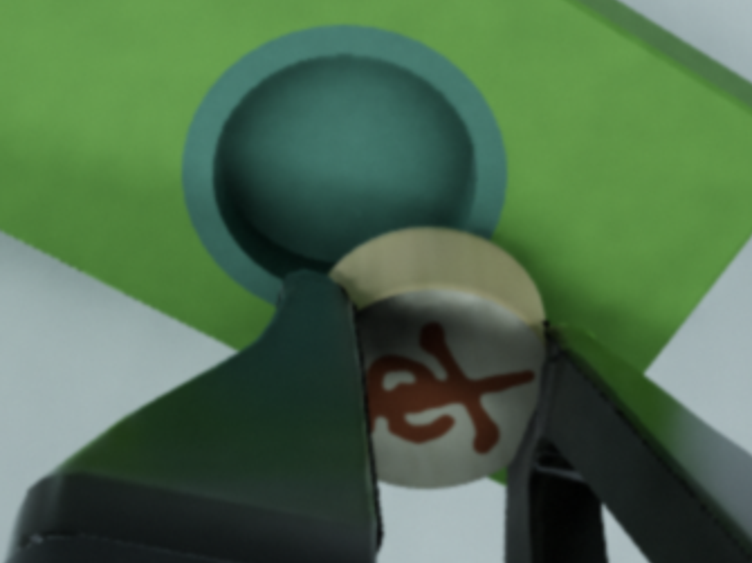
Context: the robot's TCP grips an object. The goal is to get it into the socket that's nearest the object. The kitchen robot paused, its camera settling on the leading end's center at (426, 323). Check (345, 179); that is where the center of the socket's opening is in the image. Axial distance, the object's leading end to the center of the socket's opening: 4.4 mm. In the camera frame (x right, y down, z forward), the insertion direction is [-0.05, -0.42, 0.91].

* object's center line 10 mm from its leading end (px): (430, 379)
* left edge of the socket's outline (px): (212, 181)
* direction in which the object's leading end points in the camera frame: [-0.06, -0.49, 0.87]
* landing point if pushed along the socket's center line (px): (425, 303)

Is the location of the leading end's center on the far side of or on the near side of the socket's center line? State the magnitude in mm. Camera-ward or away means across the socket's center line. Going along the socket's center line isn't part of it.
far side, 15 mm

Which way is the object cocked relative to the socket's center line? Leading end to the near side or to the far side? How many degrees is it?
near side, 5 degrees

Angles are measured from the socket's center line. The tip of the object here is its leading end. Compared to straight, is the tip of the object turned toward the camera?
Yes
